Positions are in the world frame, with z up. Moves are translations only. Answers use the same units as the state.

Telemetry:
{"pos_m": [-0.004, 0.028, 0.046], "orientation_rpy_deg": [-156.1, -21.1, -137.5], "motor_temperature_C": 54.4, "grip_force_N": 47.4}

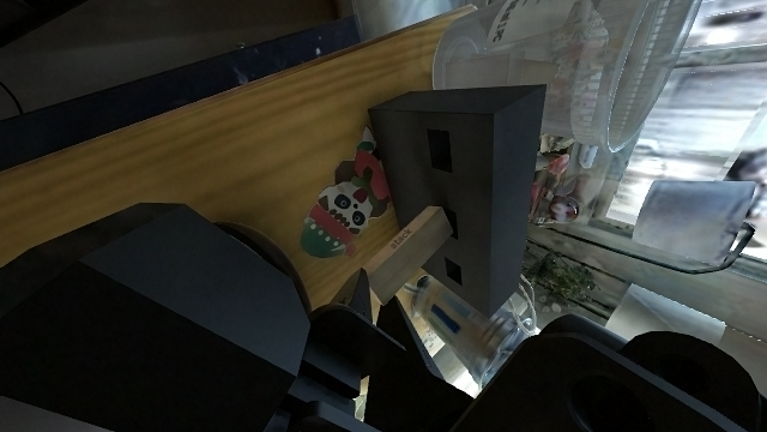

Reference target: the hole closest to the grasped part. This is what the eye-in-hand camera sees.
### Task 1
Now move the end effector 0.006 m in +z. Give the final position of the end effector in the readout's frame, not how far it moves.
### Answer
[-0.004, 0.028, 0.052]
